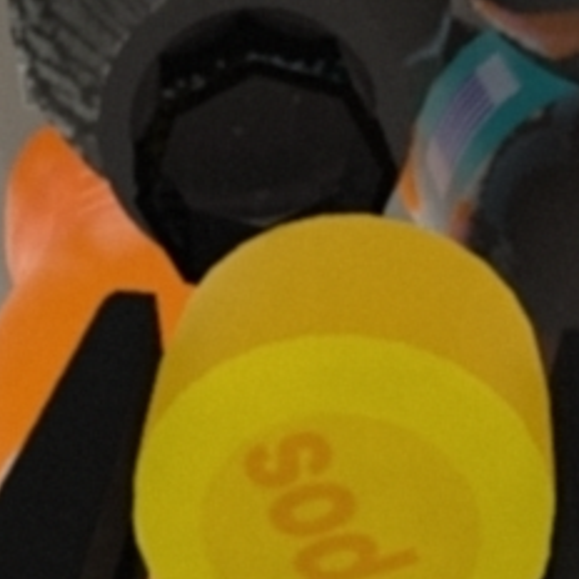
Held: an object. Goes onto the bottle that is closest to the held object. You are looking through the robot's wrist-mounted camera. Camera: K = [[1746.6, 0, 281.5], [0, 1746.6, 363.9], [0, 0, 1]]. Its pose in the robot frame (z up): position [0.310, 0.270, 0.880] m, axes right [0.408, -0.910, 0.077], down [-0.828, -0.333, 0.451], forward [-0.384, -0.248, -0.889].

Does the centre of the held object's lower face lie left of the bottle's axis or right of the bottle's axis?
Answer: Right
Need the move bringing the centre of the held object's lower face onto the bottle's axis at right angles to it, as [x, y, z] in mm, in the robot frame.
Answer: [2.6, 6.0, 0.0]
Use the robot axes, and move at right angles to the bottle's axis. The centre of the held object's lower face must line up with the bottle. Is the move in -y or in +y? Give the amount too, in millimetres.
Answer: +y, 6.0 mm
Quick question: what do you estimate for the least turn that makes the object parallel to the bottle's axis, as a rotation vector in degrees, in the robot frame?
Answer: [7, 6, 0]
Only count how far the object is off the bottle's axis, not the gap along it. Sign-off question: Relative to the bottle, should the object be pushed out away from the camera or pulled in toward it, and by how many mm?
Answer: In toward the camera, 5.6 mm
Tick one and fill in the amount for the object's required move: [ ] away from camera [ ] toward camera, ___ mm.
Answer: Toward camera, 5.6 mm
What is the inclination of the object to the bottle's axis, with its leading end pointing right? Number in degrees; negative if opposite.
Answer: 9
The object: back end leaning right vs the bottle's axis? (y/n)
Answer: No
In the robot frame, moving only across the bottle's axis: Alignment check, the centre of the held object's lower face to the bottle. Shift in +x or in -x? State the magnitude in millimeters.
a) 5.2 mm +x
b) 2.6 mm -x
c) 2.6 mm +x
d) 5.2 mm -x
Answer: c
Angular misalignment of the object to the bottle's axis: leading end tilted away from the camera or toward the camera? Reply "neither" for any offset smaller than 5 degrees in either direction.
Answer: neither
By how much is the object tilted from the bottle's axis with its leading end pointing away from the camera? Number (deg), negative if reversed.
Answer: -1
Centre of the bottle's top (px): (266,187)
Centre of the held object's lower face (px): (353,384)
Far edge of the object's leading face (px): (386,536)
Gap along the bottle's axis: 28.3 mm
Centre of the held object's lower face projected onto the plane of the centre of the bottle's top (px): (317,237)
